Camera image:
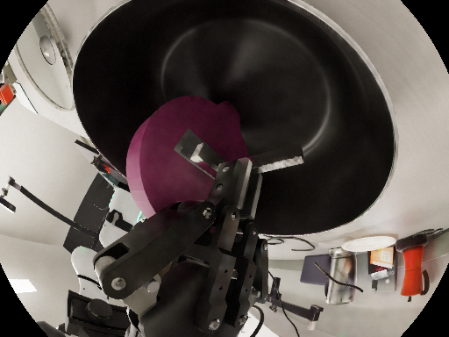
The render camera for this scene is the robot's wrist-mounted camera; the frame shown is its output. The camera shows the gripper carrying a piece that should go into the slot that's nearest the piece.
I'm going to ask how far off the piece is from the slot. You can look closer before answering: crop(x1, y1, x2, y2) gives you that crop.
crop(100, 60, 320, 280)
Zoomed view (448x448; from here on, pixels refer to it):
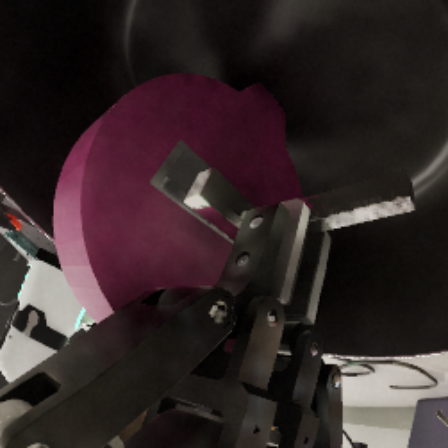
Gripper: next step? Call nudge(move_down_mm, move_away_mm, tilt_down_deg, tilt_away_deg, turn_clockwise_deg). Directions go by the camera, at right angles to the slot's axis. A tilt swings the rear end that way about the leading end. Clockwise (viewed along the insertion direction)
nudge(-7.4, -0.1, 6, -6, 0)
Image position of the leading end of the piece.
(238, 230)
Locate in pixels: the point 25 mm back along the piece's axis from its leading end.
(292, 214)
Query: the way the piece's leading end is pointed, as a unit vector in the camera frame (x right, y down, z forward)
[-0.79, 0.24, 0.56]
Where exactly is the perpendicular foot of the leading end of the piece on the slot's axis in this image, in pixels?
(235, 211)
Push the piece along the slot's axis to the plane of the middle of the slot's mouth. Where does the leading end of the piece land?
(230, 231)
